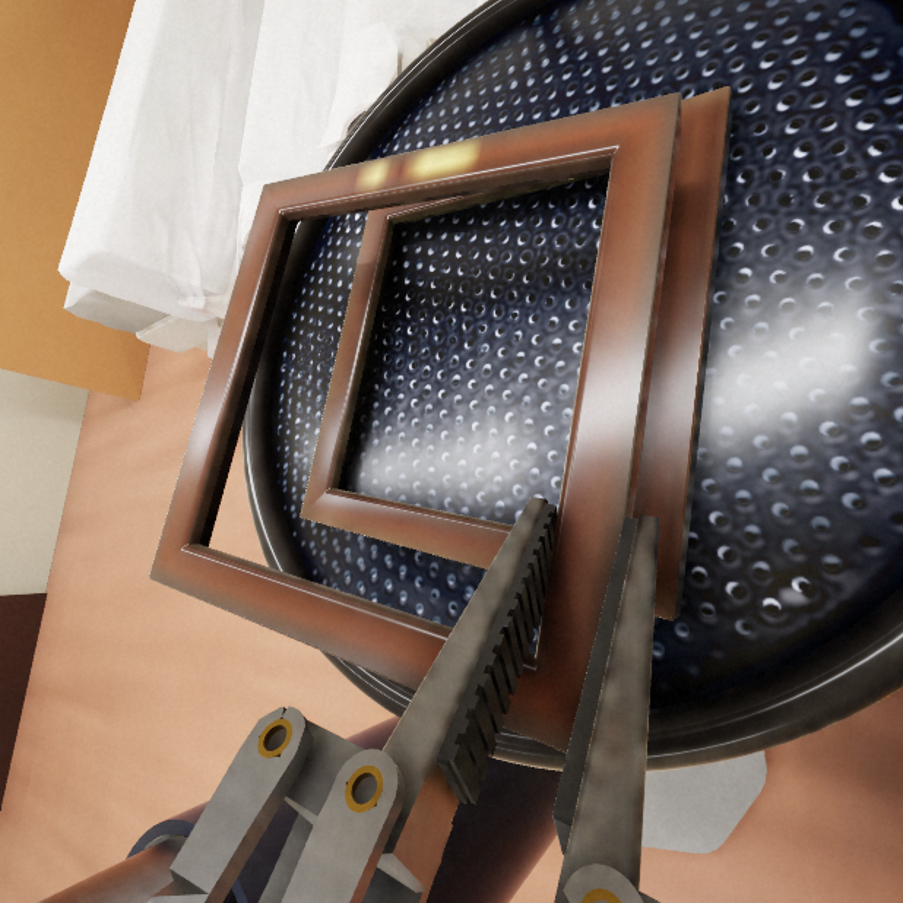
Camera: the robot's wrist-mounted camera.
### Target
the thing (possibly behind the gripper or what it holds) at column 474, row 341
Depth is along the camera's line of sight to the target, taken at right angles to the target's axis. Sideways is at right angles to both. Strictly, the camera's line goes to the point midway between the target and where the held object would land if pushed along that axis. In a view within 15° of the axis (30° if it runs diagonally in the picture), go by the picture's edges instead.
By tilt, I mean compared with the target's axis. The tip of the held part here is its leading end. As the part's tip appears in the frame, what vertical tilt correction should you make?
Tip tilted up

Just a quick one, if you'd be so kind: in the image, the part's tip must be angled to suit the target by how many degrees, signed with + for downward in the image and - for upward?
-4°

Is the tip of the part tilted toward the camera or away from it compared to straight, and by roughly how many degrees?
Away from the camera, 6°

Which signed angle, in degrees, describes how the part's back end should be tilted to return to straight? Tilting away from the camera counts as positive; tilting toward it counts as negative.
+6°

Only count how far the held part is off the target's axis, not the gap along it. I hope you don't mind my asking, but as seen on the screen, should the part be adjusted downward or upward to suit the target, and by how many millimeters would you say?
Upward, 31.9 mm
